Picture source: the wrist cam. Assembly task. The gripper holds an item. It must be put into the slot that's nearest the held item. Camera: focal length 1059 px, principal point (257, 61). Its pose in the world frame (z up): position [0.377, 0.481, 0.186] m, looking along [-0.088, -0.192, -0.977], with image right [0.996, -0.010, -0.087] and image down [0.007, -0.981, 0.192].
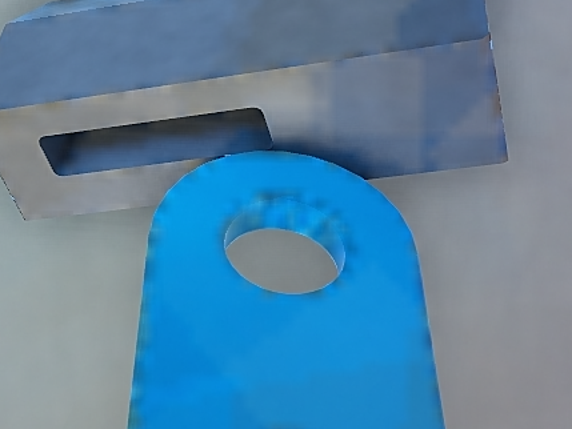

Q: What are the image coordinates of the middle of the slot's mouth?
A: (154, 143)
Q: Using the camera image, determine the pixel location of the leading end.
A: (280, 165)
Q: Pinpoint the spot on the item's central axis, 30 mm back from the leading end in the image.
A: (284, 342)
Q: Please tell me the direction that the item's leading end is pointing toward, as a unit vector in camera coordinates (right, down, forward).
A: [0.00, -0.62, 0.79]
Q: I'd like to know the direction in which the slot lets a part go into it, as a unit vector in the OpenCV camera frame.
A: [0.09, -0.61, 0.78]
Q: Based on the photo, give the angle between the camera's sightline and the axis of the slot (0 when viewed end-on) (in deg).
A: 44°
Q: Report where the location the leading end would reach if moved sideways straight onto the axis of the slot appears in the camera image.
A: (152, 152)
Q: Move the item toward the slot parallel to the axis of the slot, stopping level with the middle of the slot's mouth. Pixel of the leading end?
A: (281, 155)
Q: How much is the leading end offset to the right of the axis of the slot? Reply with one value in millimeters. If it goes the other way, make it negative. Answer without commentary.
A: 18
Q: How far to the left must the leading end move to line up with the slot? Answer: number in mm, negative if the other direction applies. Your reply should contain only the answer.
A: 18
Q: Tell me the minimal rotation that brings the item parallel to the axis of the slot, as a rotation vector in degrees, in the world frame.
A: [0, -4, -2]
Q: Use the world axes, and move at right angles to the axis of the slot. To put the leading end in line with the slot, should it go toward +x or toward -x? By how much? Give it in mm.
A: -x, 18 mm
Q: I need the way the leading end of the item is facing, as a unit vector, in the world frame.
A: [-0.07, 0.46, -0.89]
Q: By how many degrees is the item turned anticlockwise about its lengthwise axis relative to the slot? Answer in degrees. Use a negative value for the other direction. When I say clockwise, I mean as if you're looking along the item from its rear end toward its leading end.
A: -21
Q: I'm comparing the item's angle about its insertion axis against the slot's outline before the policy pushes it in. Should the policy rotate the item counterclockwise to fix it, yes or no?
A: Yes.
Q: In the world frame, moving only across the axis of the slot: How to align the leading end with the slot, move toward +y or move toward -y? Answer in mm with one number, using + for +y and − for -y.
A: 2
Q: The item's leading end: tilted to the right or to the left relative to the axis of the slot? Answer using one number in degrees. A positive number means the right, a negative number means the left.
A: -5
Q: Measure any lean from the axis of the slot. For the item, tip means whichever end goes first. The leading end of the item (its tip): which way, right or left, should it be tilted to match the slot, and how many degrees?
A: Right, 5°
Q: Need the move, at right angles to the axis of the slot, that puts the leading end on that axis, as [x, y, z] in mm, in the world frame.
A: [-18.0, 1.7, 0.6]
